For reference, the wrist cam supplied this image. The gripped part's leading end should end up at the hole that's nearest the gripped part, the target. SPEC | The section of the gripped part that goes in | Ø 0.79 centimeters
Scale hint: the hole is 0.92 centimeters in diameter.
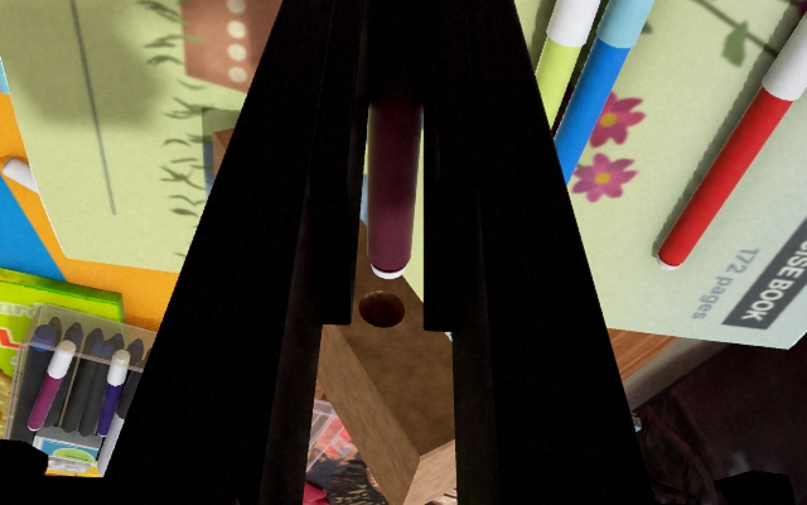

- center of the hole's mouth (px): (381, 308)
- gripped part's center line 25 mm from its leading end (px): (392, 172)
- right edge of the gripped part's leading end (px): (405, 272)
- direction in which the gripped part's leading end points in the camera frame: [-0.04, 0.63, 0.78]
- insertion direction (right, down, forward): [-0.16, 0.68, 0.72]
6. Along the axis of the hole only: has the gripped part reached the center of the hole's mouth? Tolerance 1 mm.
no
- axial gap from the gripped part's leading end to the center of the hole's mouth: 12 mm
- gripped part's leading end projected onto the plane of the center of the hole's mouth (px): (379, 309)
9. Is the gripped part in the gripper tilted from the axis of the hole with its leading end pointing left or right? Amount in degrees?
6° right
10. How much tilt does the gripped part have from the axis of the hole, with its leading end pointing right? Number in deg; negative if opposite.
6
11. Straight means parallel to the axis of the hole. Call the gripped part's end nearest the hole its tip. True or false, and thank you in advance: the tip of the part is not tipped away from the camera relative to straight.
False
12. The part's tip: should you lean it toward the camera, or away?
toward
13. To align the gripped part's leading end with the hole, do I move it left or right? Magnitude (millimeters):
0 mm
